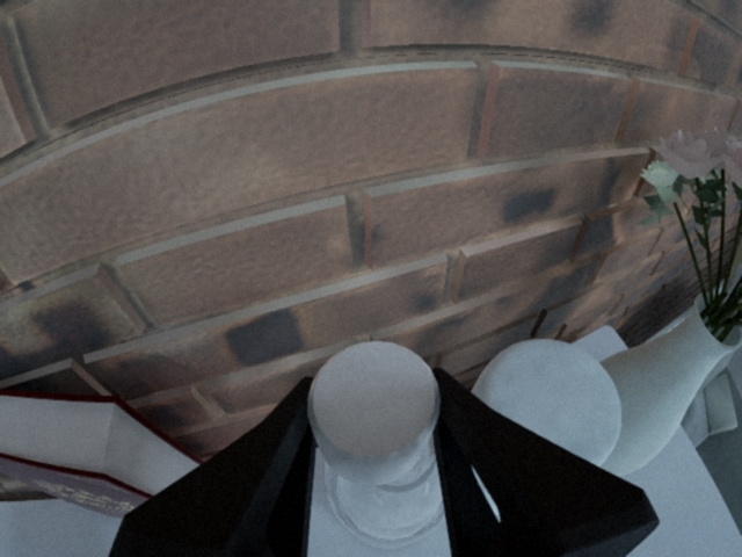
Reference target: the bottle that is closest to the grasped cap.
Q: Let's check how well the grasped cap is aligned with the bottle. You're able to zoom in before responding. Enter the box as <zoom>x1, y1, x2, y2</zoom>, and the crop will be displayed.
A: <zoom>260, 327, 490, 557</zoom>
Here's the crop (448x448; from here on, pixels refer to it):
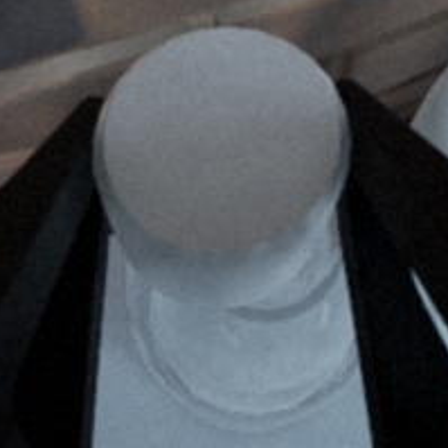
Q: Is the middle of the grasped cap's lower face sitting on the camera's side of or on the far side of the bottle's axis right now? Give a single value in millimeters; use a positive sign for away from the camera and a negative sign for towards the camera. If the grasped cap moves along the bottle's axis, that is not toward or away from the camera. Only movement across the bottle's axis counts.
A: -8.5
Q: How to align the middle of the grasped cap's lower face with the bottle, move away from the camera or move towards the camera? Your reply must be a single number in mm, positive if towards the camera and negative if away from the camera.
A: -8.5
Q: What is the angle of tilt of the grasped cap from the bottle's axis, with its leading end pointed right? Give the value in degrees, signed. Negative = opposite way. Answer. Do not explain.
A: -1
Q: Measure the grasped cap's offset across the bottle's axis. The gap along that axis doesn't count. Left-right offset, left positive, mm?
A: 10.5 mm
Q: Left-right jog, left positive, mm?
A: -10.5 mm
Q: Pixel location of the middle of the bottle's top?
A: (275, 212)
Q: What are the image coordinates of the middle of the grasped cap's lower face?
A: (220, 202)
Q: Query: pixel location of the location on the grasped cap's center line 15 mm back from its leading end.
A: (220, 171)
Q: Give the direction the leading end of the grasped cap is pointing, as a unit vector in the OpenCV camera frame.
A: [0.00, 0.67, 0.74]
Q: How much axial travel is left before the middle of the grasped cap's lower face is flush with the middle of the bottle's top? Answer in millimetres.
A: 29.1 mm
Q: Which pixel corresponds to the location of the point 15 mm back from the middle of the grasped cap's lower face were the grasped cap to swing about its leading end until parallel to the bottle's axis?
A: (219, 170)
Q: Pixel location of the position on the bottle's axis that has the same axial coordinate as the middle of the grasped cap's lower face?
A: (285, 161)
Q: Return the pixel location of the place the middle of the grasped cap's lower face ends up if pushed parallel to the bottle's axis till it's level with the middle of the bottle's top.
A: (221, 246)
